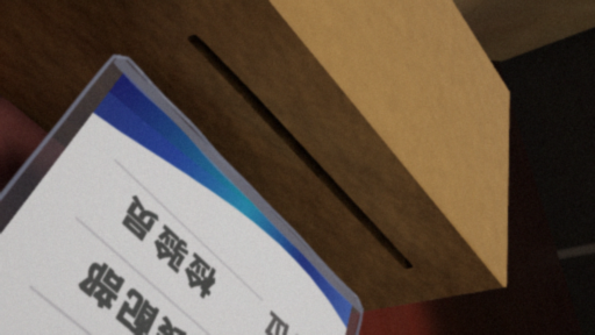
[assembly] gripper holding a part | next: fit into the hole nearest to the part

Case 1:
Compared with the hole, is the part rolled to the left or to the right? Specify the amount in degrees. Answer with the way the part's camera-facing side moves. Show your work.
Across its leading end, its midline runs from [123, 52] to [360, 300]
Matched to the hole, that would run from [134, 45] to [348, 303]
So it's rolled about 5° to the left
Answer: 5 degrees left

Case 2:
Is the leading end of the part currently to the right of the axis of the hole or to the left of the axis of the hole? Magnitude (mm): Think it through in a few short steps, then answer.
Leading end at [254, 189], hole at [316, 168]
Gap along the axis ≈ 7.3 mm
Pushed straight in, it lands at [263, 159]
Its miss has a component of 53.6 px to the left
Scale that way ≈ 5.21 px/mm
Offset = 53.6 / 5.21 = 10.3 mm
Answer: 10.3 mm left

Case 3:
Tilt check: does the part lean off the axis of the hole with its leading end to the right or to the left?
Right

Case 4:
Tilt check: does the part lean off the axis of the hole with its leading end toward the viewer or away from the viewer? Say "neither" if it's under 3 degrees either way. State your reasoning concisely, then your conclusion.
If it were straight, the part would be seen about 54° from end-on
It's seen about 46° from end-on
Its rear end leans 54 - 46 = 8° toward the viewer, so its leading end points away from the viewer
Answer: Away

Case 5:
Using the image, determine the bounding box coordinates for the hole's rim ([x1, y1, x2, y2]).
[189, 36, 410, 267]

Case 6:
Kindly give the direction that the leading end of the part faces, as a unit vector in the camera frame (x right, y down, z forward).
[0.24, -0.64, 0.73]
